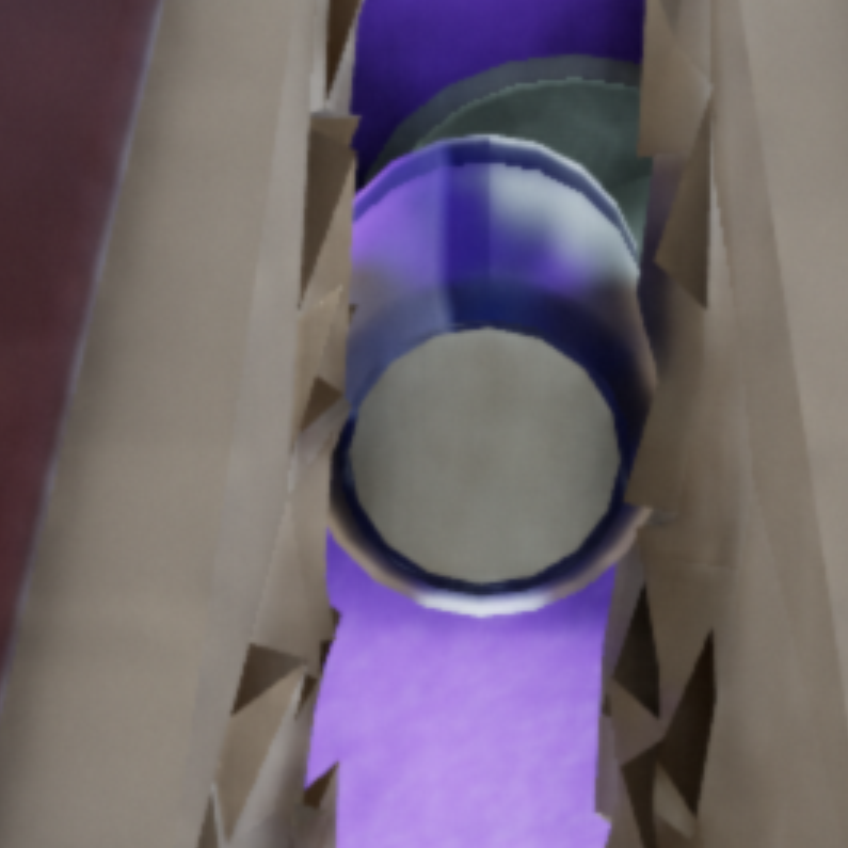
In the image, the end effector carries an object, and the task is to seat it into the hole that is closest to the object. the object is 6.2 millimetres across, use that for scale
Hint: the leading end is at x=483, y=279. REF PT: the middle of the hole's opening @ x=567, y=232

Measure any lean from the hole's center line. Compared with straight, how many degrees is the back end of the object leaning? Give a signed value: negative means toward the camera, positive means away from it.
-20°
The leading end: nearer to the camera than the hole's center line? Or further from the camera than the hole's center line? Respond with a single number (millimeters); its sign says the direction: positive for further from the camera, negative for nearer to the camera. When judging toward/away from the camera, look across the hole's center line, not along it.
0.2
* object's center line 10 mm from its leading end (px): x=484, y=440
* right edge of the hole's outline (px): x=752, y=226
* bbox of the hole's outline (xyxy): [384, 78, 750, 377]
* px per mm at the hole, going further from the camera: 40.3
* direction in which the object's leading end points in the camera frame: [0.05, -0.25, 0.97]
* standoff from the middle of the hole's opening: 1.3 mm
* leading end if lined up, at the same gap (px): x=568, y=269
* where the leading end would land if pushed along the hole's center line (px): x=482, y=242
